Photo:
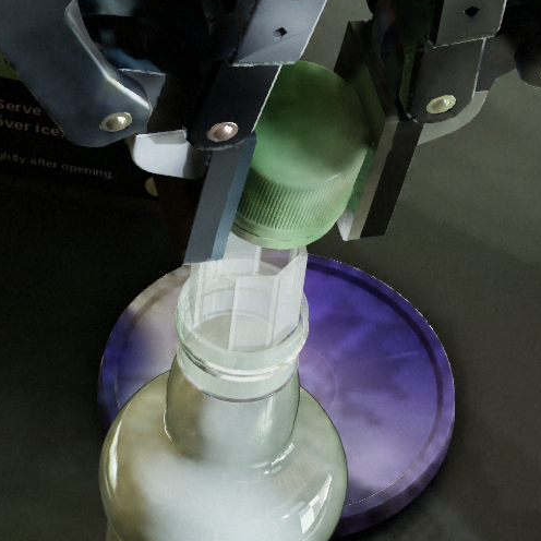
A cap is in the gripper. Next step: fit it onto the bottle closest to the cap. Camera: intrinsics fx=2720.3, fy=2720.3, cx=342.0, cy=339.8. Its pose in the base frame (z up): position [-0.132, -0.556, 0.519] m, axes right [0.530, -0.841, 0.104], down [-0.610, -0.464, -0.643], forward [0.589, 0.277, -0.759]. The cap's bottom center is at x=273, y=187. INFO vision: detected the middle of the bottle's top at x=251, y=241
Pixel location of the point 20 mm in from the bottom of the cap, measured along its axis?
x=295, y=128

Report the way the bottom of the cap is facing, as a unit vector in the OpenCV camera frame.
[-0.21, 0.44, 0.87]

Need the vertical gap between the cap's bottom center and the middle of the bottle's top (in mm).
12.9 mm

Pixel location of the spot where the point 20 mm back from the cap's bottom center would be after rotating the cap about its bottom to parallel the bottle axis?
x=283, y=105

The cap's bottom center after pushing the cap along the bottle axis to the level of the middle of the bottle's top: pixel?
x=267, y=236

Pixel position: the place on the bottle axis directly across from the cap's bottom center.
x=256, y=191

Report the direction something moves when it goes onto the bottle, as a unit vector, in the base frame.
[0.00, 0.00, -1.00]

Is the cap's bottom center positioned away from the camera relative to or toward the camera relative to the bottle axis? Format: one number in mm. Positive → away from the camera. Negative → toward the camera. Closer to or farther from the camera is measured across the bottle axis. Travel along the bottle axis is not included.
1.6

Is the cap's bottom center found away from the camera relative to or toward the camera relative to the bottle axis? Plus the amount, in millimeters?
Away, 1.6 mm

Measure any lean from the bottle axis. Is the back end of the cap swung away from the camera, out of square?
No

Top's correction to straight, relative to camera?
13° away from the camera.

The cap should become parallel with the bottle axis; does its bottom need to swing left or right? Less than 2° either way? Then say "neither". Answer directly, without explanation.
Right

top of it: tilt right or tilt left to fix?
left

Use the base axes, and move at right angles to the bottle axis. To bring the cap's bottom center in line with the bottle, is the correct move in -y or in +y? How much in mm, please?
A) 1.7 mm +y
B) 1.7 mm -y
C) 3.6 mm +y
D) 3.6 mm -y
A

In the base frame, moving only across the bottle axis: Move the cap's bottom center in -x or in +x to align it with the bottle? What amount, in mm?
-x, 2.7 mm
